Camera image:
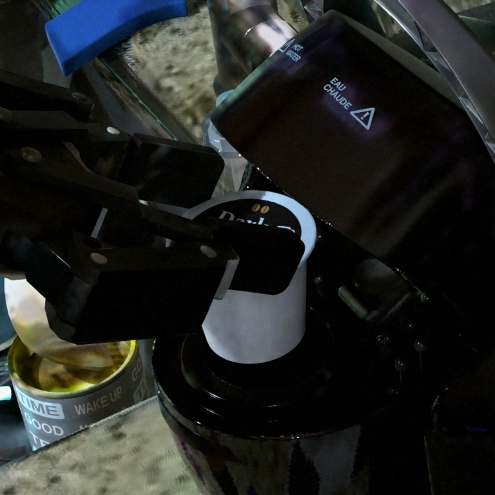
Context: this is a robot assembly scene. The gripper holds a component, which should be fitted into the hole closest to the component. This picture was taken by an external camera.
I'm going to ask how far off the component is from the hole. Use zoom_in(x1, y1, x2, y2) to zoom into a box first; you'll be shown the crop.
zoom_in(150, 200, 410, 460)
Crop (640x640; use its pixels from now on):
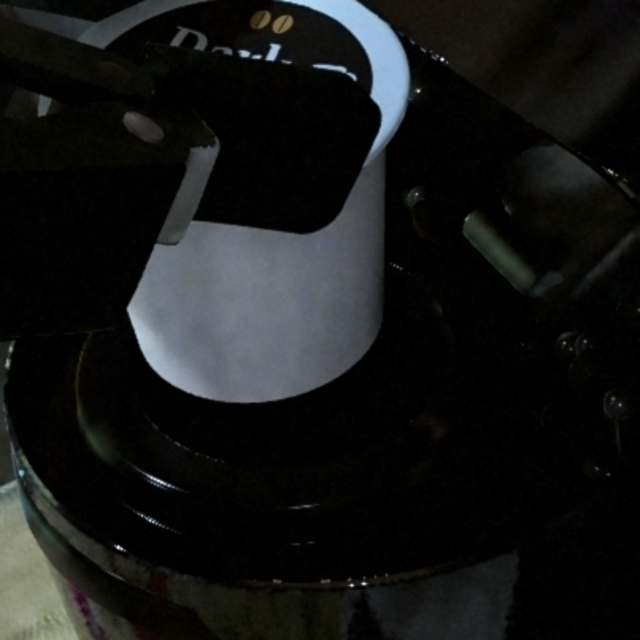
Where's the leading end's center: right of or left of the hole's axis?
left
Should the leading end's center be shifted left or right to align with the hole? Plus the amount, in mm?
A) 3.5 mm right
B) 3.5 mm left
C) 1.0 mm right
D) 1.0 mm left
A
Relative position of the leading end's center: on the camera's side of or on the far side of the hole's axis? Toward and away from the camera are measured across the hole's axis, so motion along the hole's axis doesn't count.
far side
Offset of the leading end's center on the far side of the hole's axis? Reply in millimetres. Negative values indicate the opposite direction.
1.7
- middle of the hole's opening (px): [290, 353]
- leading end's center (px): [260, 316]
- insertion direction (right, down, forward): [0.12, 0.77, 0.63]
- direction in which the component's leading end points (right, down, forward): [0.12, 0.76, 0.64]
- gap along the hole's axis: 6.5 mm
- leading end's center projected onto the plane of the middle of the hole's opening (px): [265, 349]
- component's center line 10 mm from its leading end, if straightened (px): [252, 265]
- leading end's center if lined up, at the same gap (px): [285, 321]
